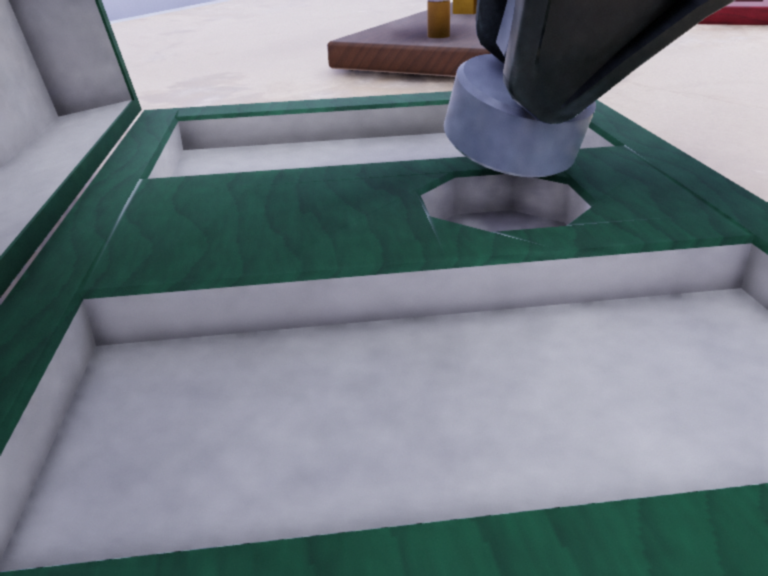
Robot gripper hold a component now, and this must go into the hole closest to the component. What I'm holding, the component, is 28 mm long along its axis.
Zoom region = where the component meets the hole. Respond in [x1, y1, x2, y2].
[310, 10, 630, 330]
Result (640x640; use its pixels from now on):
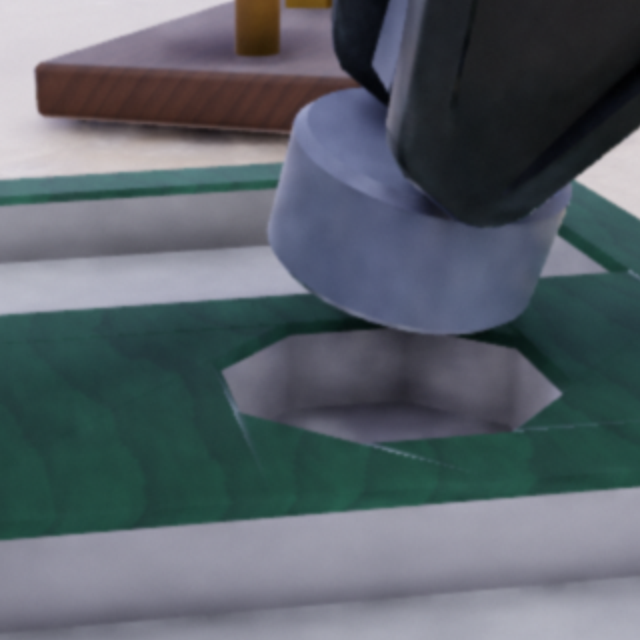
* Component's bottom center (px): [396, 266]
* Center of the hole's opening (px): [387, 372]
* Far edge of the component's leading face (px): [404, 209]
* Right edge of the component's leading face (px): [528, 297]
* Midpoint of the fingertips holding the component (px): [330, 40]
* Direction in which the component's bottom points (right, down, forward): [-0.17, 0.75, 0.64]
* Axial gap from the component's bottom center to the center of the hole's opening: 7 mm
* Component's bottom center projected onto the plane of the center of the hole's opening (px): [393, 332]
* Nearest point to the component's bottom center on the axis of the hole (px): [390, 302]
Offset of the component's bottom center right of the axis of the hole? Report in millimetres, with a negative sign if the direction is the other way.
0
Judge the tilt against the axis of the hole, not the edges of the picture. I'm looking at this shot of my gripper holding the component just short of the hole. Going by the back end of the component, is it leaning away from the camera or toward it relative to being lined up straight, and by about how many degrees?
Toward the camera, 10°
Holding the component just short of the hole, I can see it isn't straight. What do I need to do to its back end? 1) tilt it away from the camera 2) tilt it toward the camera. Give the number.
1
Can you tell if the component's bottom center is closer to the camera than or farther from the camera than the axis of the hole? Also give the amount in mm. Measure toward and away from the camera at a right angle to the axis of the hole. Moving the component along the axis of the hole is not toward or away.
Farther, 11 mm
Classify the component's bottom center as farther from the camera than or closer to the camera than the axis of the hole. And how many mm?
Farther, 11 mm
